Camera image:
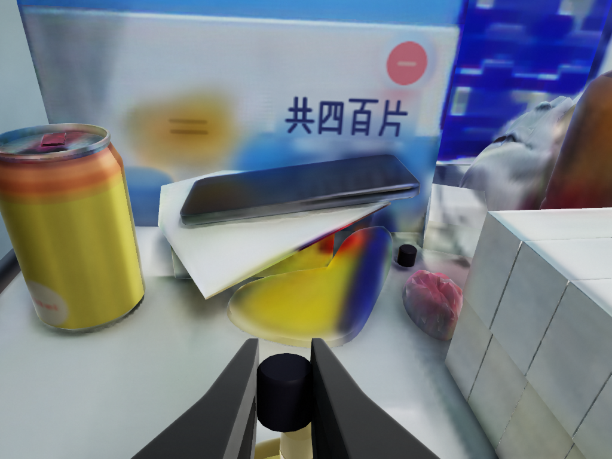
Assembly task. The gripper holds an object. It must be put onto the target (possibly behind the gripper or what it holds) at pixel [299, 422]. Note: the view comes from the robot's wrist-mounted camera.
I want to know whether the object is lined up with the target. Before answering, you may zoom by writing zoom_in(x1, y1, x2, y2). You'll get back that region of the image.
zoom_in(210, 319, 350, 459)
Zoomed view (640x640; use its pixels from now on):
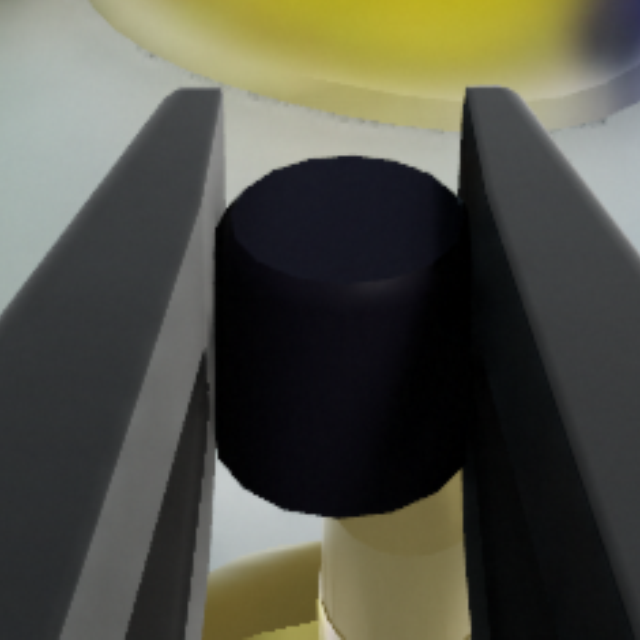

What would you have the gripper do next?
Swing the object's tail end 16° towards the camera, pivoting on its lower end. Move the object 4.1 mm right and 9.2 mm away from the camera. Then push it straight on.

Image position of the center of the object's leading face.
(344, 434)

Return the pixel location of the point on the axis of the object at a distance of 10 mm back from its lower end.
(346, 279)

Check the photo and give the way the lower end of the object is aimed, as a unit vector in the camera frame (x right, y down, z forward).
[-0.03, 0.98, 0.22]

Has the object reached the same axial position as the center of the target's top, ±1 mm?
No

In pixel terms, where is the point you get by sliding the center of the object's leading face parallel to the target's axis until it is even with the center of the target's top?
(340, 605)

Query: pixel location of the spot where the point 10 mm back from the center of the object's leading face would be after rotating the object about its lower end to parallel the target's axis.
(347, 315)
